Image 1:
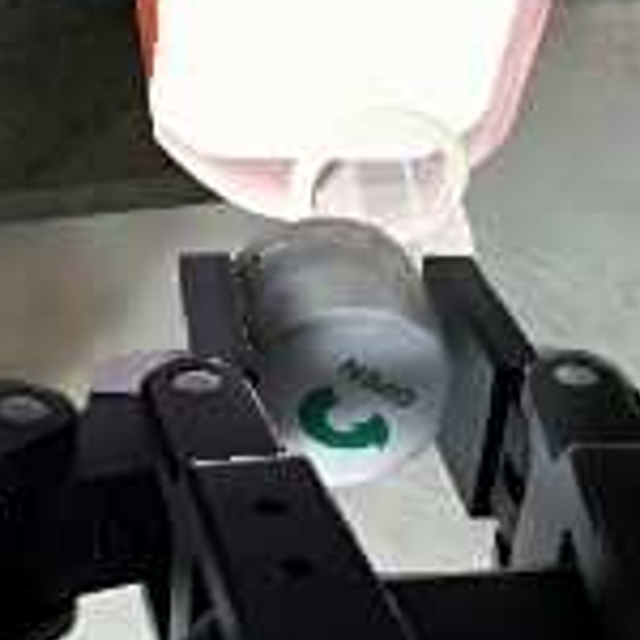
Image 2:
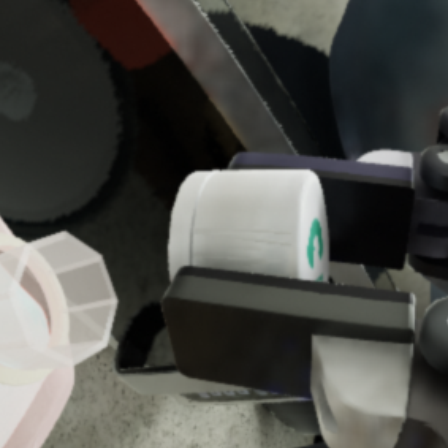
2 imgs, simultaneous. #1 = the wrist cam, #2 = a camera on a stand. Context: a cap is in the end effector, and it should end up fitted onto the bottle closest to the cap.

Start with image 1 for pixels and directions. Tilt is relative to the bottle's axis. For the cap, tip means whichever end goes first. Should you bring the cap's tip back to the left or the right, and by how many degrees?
The right, 3°
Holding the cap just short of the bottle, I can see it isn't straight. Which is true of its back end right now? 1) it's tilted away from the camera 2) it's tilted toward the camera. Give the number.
2
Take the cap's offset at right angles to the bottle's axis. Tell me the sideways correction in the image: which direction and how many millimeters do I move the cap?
Right, 15 mm
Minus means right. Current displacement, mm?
15 mm
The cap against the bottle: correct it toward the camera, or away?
away
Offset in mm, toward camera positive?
15 mm
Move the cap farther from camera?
Yes
